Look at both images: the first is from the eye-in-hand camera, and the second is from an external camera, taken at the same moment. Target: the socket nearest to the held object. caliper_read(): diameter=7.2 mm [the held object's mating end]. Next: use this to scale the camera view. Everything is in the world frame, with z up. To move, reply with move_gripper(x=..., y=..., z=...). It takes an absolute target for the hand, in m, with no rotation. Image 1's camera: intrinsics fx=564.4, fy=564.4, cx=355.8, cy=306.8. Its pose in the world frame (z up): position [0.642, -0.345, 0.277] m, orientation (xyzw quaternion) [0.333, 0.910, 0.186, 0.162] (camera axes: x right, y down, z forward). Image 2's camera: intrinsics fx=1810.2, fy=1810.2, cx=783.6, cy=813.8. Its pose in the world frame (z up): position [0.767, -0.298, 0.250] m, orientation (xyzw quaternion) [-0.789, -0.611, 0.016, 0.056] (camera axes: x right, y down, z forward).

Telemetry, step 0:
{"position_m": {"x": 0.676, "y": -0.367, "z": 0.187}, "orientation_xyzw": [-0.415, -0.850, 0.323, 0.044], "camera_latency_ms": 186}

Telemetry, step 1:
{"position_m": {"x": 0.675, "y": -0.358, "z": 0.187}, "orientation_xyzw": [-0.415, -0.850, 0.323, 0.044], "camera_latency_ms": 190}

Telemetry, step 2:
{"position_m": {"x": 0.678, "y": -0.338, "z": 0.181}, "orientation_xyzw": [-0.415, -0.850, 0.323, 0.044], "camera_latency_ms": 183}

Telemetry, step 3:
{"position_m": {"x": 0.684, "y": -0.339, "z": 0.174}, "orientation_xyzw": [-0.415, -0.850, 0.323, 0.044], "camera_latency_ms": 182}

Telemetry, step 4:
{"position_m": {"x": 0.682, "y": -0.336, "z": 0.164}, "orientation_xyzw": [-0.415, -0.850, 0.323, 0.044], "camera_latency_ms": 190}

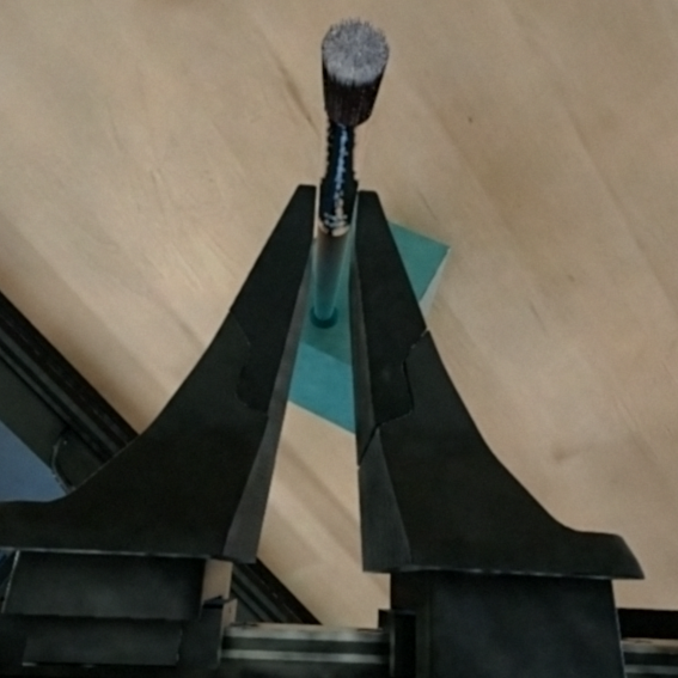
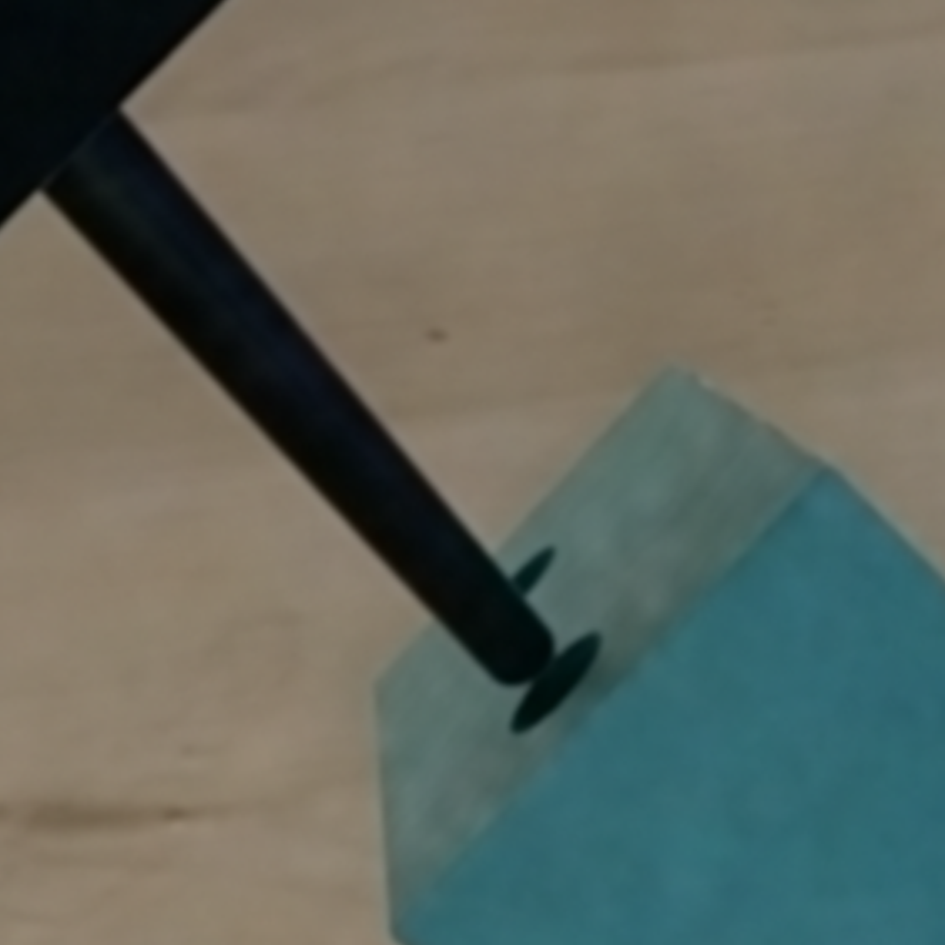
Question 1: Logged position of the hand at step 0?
{"x": 0.676, "y": -0.367, "z": 0.187}

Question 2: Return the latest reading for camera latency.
190 ms

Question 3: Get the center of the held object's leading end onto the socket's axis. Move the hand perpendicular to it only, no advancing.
move_gripper(x=0.682, y=-0.336, z=0.164)
